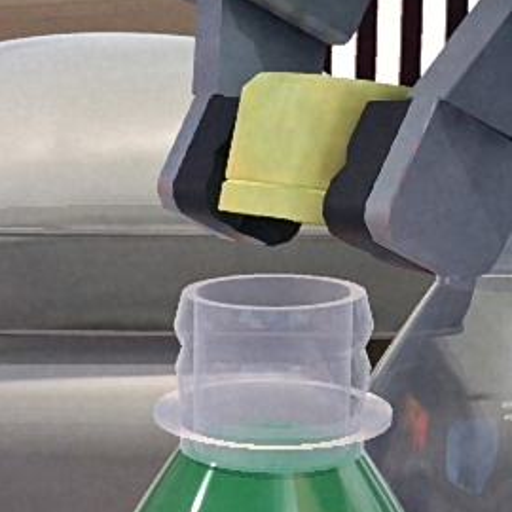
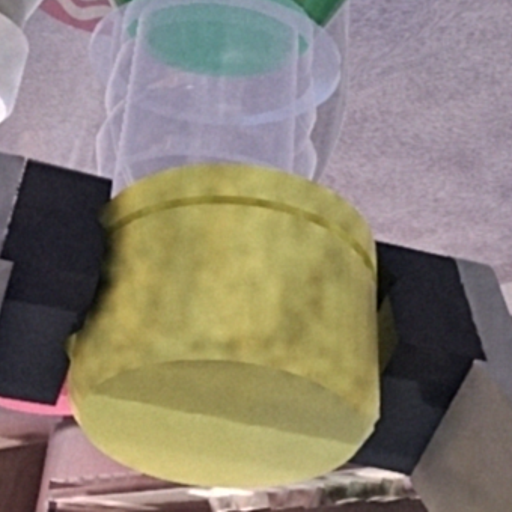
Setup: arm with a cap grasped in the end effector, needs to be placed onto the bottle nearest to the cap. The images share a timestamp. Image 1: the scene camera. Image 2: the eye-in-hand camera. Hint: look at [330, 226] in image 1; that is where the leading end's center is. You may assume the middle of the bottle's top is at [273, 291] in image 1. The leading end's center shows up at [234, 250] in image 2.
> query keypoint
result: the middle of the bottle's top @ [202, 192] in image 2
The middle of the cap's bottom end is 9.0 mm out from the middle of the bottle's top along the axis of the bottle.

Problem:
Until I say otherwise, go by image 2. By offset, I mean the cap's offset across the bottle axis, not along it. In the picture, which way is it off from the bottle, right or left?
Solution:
right
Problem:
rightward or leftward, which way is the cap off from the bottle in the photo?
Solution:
rightward
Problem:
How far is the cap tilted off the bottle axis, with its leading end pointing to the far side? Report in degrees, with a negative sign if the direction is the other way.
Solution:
13.5
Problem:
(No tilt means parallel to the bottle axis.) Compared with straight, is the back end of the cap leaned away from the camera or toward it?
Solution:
Toward the camera
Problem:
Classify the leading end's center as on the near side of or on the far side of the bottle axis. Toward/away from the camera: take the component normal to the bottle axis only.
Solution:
near side
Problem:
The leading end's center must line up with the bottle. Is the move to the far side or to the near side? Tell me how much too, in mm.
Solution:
far side, 6.5 mm
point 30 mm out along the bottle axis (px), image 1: [276, 76]
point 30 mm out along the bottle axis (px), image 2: [174, 471]
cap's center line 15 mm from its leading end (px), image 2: [224, 385]
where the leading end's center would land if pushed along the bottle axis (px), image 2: [240, 174]
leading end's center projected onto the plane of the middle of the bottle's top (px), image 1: [329, 289]
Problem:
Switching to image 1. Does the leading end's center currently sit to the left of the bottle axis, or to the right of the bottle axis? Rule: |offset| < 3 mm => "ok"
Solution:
right
